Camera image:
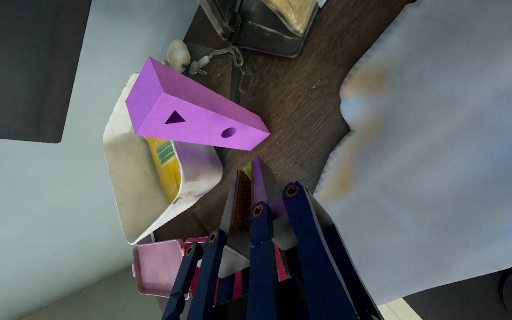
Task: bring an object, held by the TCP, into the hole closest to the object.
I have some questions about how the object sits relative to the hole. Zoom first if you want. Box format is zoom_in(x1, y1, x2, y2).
zoom_in(190, 100, 290, 200)
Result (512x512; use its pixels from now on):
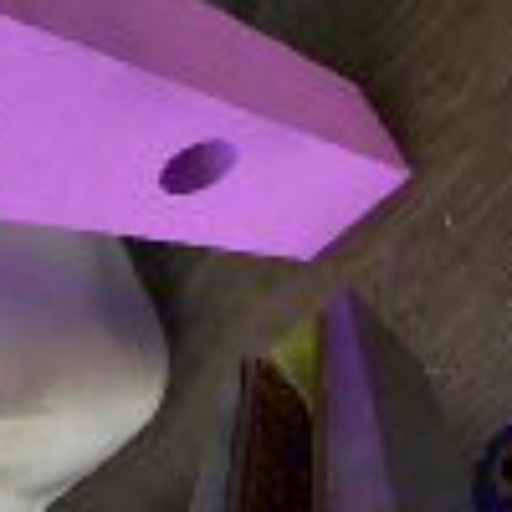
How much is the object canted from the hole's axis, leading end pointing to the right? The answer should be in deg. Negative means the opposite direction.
-5
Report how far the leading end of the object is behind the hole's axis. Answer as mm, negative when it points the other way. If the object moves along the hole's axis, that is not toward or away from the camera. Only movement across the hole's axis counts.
-2.9
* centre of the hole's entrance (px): (199, 168)
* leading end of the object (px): (300, 328)
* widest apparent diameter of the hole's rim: 86 px
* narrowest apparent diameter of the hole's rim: 45 px
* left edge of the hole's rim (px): (160, 188)
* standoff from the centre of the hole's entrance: 38.3 mm
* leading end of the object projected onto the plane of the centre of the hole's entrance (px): (206, 155)
